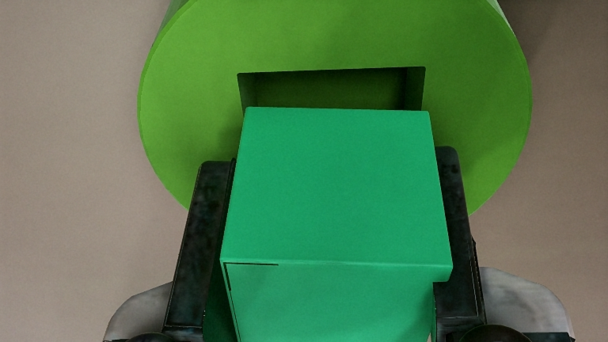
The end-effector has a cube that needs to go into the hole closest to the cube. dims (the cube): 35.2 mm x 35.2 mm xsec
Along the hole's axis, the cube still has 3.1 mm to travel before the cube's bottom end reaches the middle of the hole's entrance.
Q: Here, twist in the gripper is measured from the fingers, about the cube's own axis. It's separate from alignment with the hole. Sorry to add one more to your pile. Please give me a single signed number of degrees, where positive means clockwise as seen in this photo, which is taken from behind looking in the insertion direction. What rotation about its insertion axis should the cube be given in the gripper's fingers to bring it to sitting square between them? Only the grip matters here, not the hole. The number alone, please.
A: -9
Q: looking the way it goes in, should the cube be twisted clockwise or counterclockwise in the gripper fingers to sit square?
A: counterclockwise
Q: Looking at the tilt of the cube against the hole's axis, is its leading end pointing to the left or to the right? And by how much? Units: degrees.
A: 2° right
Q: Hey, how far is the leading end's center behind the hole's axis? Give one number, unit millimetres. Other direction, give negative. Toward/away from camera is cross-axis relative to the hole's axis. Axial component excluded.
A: 5
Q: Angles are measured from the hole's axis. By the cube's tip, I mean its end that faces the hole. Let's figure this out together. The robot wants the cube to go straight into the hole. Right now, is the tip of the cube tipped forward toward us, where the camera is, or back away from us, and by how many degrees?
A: Forward toward us, 5 degrees.
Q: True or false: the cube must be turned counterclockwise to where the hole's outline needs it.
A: True
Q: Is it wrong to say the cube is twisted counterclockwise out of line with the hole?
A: Yes
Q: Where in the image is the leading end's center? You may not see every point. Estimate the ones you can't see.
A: [334, 169]
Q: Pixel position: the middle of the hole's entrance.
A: [332, 142]
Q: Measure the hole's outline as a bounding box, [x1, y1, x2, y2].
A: [236, 66, 426, 203]
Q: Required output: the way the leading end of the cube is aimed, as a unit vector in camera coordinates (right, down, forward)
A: [0.05, -0.74, 0.67]
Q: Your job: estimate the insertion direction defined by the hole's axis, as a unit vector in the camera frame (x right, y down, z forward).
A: [0.02, -0.68, 0.73]
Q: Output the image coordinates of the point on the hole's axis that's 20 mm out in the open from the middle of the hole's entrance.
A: [334, 210]
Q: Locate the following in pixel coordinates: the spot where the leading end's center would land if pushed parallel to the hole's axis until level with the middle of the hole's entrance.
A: [333, 159]
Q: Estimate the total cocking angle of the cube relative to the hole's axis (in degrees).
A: 5
